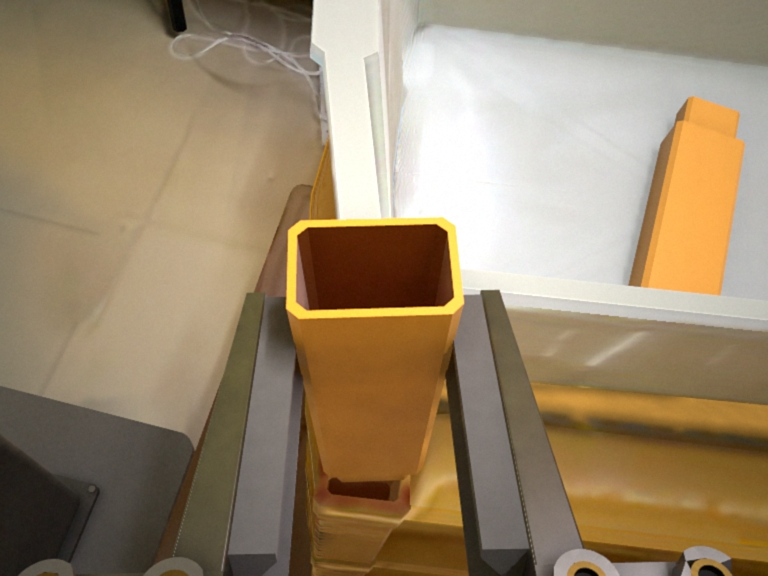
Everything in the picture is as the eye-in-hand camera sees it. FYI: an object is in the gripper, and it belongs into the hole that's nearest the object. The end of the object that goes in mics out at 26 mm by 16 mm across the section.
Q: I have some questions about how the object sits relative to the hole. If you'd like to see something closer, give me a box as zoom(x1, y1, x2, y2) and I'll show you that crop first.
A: zoom(250, 310, 450, 510)
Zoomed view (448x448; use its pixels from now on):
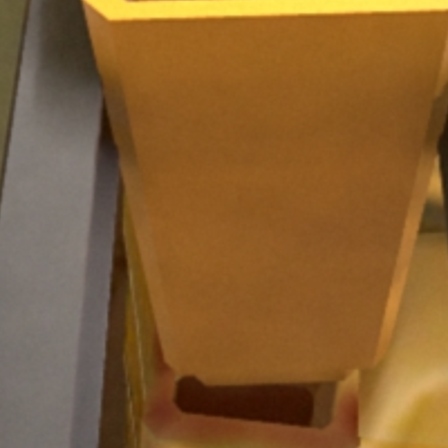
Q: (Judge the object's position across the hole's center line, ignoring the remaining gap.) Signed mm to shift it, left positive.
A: 2.1 mm
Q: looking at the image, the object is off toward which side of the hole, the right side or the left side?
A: the right side
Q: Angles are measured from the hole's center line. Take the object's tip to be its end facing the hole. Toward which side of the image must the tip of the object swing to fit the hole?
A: Left
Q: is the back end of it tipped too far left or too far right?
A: left
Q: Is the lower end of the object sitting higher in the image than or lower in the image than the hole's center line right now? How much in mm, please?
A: higher, 4.3 mm
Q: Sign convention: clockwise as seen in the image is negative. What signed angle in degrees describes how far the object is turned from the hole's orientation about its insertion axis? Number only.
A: 8
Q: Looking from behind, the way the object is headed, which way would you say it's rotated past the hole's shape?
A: Counterclockwise.
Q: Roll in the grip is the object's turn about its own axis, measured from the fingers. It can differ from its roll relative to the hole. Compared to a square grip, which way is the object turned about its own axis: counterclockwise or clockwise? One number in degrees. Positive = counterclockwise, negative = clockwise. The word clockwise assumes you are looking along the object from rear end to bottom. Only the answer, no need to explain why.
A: 1
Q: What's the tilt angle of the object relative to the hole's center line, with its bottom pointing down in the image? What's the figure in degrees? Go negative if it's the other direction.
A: 0
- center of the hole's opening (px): x=258, y=369
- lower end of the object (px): x=274, y=334
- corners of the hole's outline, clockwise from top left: x=183, y=309, x=343, y=328, x=334, y=431, x=170, y=412
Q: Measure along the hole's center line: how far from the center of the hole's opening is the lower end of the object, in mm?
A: Unclear when looking along the axis: about 0 to 18 mm. A side view would help.
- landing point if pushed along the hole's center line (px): x=270, y=344
